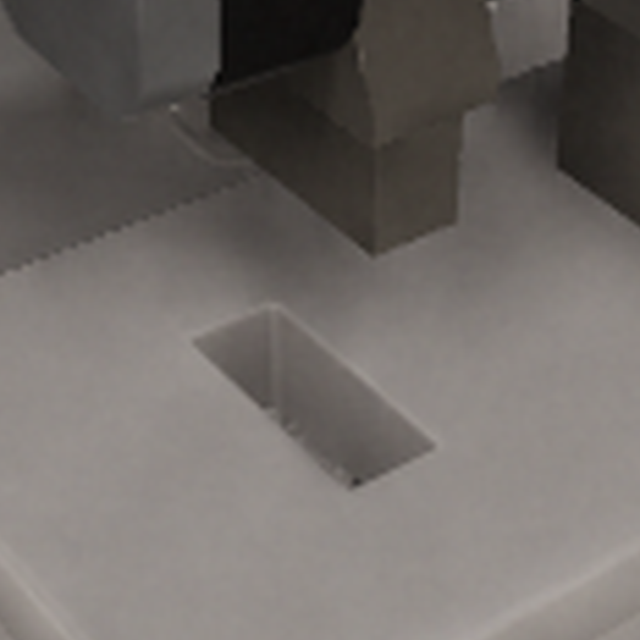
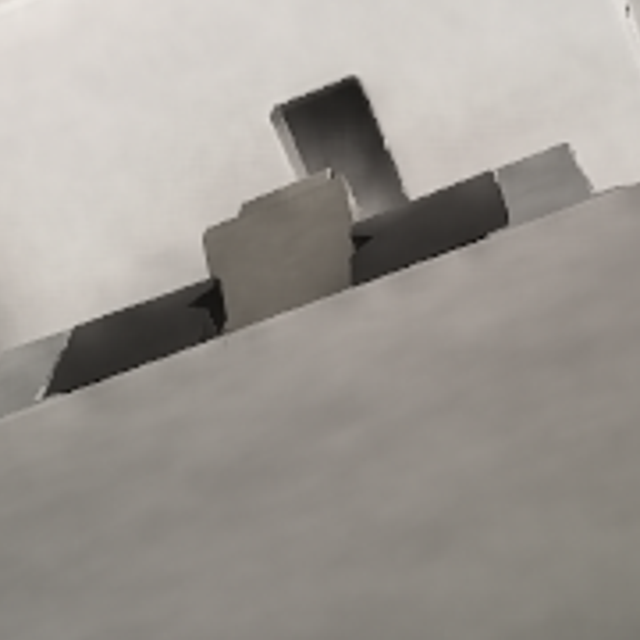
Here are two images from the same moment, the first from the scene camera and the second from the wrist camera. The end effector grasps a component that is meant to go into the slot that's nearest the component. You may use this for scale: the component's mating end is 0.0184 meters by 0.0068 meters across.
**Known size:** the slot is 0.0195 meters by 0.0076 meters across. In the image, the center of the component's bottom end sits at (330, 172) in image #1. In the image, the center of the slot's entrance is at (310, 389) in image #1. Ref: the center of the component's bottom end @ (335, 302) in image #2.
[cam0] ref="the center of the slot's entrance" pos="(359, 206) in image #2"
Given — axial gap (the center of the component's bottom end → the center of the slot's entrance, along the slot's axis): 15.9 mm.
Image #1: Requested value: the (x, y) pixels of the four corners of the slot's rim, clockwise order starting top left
(187, 337), (275, 300), (440, 444), (349, 489)

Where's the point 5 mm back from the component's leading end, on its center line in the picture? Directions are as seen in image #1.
(331, 108)

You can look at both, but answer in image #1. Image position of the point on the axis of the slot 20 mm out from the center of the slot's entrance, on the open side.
(310, 149)

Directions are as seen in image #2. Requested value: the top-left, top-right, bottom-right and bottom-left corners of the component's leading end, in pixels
(240, 204), (329, 167), (428, 398), (341, 432)

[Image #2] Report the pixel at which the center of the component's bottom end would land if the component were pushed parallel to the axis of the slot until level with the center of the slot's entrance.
(333, 244)

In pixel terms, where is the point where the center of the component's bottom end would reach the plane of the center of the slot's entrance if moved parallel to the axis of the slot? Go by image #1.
(328, 358)

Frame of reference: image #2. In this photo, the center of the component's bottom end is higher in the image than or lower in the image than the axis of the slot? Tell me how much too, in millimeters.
lower, 3.0 mm

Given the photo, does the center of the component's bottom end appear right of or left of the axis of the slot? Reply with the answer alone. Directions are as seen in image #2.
left

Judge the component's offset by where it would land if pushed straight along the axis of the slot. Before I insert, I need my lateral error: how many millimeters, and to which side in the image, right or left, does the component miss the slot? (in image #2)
2.0 mm, left

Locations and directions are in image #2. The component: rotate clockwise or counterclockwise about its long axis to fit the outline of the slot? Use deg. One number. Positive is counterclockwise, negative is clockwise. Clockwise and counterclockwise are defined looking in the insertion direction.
0

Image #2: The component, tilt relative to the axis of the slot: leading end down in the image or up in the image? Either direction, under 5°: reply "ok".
ok

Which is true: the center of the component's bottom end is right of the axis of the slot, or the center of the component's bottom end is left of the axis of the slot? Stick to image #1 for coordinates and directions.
right

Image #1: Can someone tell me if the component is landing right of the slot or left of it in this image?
It's landing right of it.
